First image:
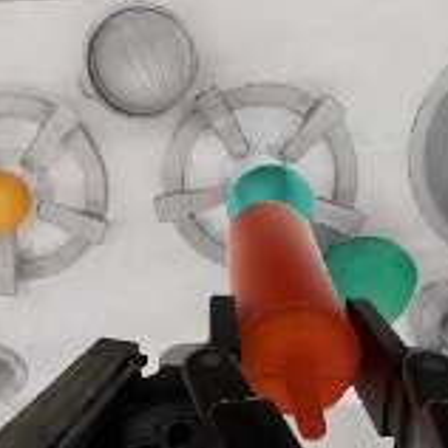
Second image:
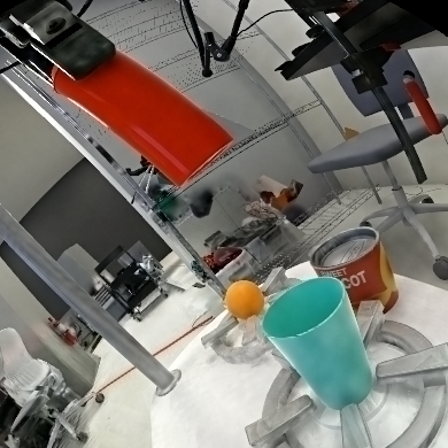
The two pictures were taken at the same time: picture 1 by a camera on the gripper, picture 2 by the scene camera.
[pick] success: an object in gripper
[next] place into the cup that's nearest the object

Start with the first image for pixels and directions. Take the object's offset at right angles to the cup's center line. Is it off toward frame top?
Yes
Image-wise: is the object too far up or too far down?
Too far up
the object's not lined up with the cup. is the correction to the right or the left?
to the right
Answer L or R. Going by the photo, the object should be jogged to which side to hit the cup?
R
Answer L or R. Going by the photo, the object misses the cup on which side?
L
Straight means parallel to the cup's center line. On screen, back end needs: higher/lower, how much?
Higher, 6°
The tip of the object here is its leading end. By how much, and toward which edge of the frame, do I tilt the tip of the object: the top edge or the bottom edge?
6° toward the bottom edge
